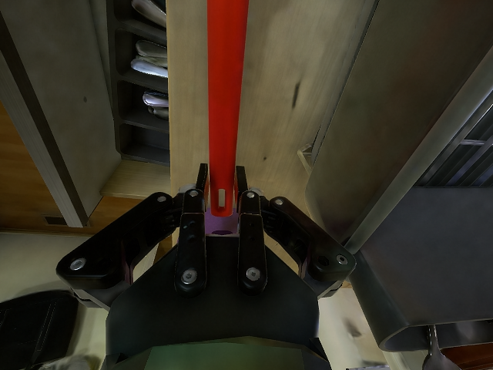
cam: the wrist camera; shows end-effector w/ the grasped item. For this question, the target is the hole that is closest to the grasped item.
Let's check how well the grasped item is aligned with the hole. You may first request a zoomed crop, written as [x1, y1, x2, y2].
[150, 130, 270, 250]
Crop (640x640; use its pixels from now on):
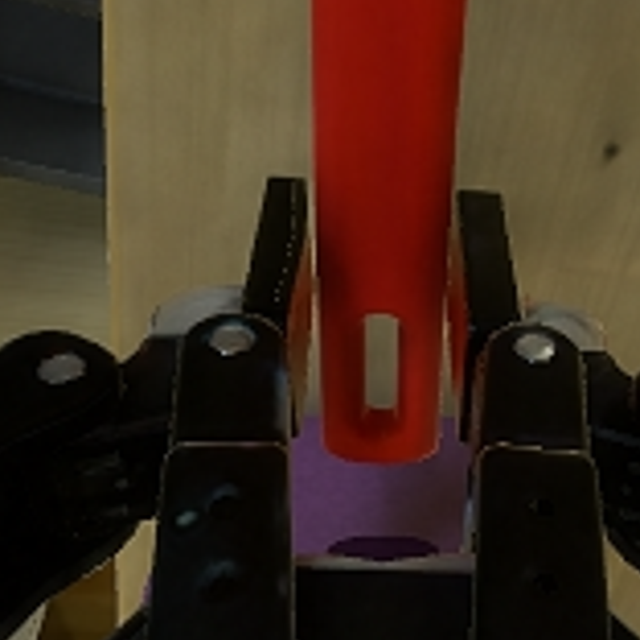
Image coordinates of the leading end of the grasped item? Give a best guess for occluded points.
(379, 452)
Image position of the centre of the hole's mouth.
(382, 556)
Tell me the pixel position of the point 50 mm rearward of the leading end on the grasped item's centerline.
(386, 236)
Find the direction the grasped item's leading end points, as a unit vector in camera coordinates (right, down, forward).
[-0.10, 0.77, 0.63]
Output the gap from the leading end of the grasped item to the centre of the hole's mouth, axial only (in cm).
3.23 cm
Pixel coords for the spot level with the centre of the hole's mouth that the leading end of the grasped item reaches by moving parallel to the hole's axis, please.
(385, 558)
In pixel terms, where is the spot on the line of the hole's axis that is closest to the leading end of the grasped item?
(375, 450)
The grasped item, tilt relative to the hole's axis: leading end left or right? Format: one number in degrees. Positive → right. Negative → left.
-3.3
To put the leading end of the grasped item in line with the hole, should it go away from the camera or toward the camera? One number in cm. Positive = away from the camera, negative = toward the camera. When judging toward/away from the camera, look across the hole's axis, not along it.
0.05
